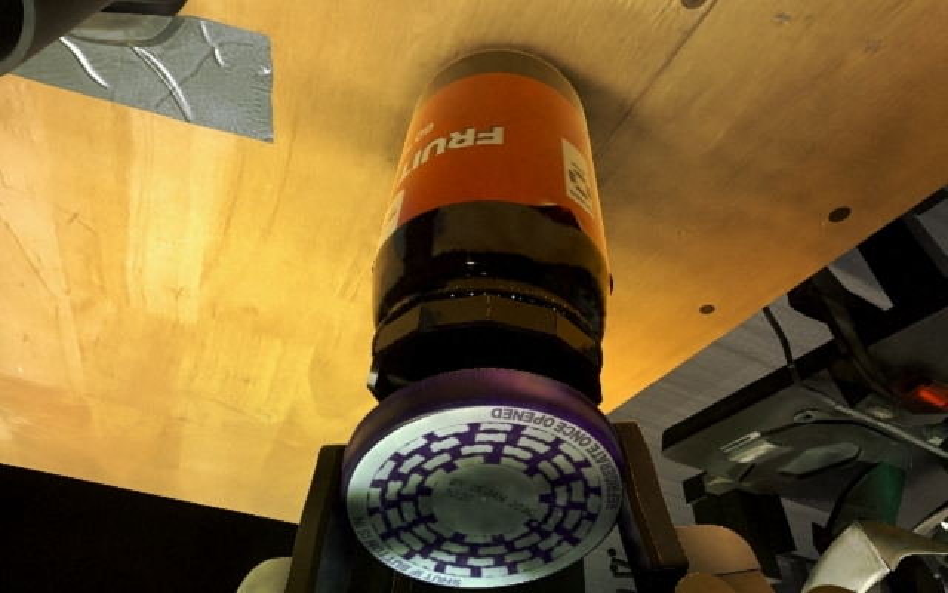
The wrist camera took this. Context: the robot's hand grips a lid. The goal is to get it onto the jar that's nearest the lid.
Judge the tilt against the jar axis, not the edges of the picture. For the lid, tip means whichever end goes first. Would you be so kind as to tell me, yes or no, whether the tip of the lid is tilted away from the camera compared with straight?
Yes

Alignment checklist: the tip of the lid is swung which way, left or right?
left

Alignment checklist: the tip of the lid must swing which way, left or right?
right

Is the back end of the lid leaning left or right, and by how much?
Right, 5°

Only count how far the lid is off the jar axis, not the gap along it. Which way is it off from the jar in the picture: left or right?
Right

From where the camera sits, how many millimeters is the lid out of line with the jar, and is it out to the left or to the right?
1 mm, to the right

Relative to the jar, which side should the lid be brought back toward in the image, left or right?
Left

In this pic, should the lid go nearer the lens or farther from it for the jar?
Nearer
